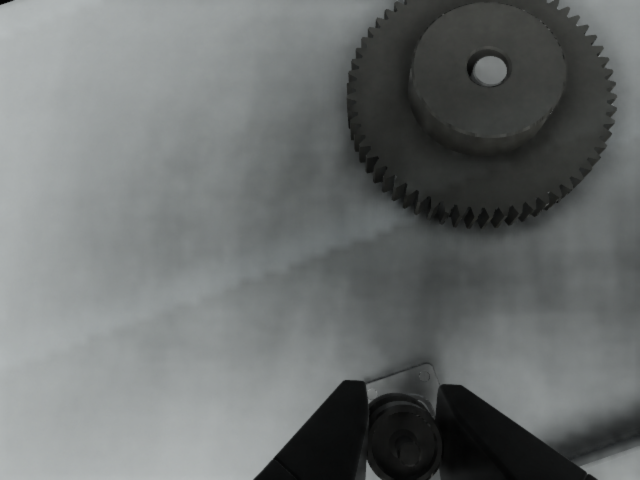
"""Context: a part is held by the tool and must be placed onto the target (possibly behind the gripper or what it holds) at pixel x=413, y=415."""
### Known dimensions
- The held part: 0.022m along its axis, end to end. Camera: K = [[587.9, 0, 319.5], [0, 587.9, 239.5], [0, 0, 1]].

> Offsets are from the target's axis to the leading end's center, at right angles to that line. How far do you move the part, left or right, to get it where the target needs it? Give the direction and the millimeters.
3.7 mm right

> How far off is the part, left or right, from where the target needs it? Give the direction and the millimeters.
3.7 mm left

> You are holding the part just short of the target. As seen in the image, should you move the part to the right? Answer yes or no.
Yes

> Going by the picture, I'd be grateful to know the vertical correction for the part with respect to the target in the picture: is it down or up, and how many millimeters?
Up, 3.0 mm

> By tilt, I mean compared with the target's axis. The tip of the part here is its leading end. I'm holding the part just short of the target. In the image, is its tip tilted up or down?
Up

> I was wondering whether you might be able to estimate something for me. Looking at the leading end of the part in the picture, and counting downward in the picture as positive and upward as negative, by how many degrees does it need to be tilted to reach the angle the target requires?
+5°

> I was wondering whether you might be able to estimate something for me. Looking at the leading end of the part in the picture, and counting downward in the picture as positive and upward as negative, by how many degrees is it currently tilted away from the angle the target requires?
-5°

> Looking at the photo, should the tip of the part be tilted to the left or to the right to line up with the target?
To the right.
